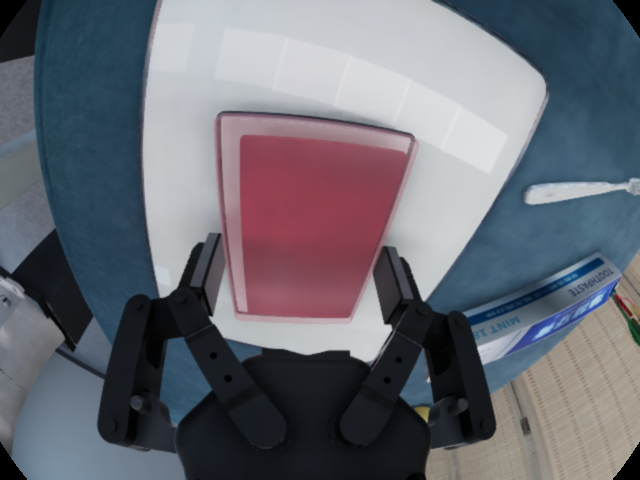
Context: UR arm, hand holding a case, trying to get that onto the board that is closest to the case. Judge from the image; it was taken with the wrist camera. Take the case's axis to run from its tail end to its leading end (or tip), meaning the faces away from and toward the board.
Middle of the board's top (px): (305, 230)
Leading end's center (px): (302, 245)
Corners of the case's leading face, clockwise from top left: (216, 110), (416, 134), (350, 318), (234, 312)
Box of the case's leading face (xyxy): [216, 110, 416, 318]
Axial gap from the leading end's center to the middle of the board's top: 17 mm
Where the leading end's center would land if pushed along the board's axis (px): (304, 228)
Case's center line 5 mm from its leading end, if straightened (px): (301, 251)
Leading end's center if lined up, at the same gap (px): (303, 247)
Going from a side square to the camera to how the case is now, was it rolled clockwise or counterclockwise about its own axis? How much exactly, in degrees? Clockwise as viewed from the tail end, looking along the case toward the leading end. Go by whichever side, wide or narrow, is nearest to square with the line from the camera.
Clockwise, 7 deg
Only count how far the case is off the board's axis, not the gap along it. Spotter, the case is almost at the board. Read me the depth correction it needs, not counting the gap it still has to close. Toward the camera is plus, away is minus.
-1 mm
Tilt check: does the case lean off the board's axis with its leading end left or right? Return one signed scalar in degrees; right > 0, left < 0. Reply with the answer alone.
-5
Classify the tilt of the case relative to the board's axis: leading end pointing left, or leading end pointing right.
Left
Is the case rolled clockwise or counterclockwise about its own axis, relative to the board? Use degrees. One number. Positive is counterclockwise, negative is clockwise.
8
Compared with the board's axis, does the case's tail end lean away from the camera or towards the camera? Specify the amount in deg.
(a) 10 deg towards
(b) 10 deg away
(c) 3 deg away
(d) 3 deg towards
c
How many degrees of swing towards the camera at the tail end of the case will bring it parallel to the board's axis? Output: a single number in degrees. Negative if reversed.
3
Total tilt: 6 deg
